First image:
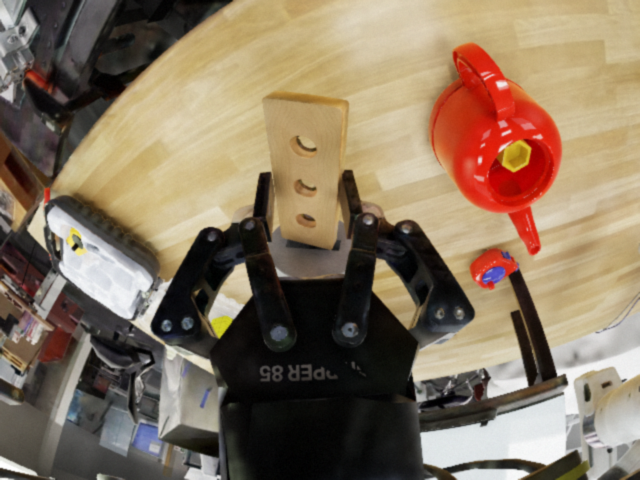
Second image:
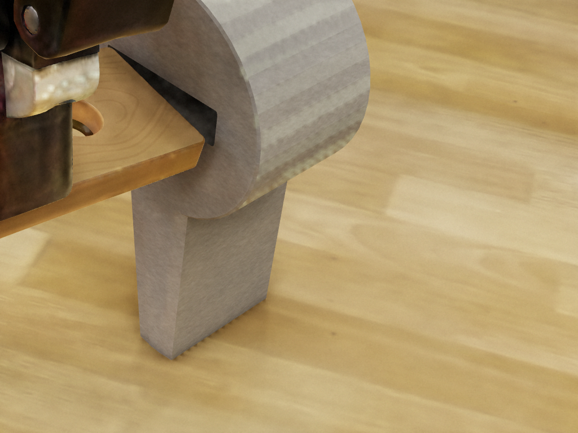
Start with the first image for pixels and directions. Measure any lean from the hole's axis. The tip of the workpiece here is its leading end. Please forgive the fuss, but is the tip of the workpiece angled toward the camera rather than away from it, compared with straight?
No
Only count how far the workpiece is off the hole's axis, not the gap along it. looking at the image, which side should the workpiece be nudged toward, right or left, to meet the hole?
right
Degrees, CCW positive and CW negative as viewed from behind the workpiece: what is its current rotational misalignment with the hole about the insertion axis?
-11°
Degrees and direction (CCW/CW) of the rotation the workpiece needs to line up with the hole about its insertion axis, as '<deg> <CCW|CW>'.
11 CCW
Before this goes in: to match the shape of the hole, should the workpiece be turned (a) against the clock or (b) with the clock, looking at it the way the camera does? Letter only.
a
